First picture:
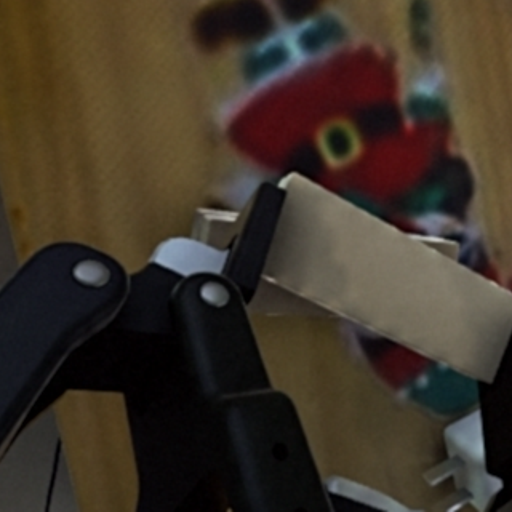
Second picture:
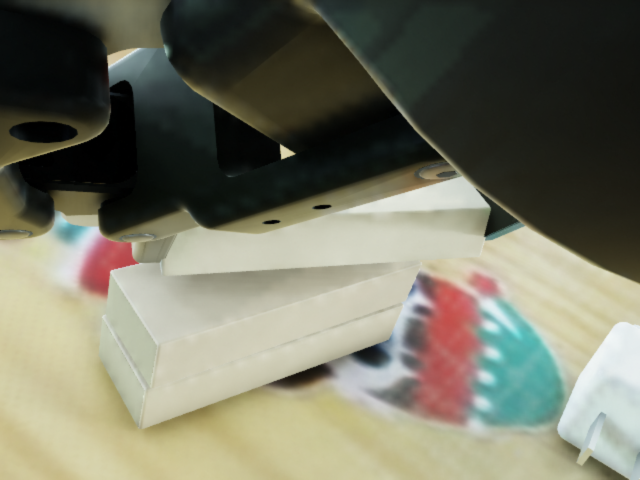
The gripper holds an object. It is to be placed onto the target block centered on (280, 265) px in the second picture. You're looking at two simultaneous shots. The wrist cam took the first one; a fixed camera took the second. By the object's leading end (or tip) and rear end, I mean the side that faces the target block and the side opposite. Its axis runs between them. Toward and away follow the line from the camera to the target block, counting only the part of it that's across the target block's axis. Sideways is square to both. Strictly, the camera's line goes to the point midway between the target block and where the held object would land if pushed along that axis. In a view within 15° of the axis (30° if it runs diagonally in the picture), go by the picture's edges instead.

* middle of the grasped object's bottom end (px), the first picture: (380, 282)
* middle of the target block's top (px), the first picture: (342, 274)
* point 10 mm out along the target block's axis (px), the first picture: (355, 280)
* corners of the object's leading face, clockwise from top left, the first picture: (282, 178), (499, 297), (468, 376), (234, 263)
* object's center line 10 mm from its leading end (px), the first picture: (393, 283)
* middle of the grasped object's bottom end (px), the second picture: (317, 236)
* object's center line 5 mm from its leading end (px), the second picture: (319, 218)
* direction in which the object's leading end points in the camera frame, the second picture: [-0.11, 0.83, 0.55]
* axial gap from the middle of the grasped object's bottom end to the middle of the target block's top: 7 mm
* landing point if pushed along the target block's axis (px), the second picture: (309, 259)
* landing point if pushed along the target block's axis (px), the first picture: (370, 277)
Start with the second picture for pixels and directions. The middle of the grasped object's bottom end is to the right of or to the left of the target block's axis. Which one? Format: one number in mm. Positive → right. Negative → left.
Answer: 6
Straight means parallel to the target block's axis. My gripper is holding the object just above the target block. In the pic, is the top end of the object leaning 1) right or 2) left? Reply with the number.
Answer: 2
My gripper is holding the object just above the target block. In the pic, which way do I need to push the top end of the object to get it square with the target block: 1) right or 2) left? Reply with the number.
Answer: 1
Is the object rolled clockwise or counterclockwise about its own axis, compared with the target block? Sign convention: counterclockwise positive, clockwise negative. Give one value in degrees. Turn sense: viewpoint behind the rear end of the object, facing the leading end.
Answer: -22
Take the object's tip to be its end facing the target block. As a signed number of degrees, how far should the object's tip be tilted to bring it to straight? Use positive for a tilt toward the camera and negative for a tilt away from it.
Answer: -3°
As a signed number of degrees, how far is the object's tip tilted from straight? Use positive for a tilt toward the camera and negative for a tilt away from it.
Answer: +3°
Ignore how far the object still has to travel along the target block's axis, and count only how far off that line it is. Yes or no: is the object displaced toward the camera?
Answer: No
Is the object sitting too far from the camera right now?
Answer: Yes
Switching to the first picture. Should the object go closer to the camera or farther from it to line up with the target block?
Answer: Closer
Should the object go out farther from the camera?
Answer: No
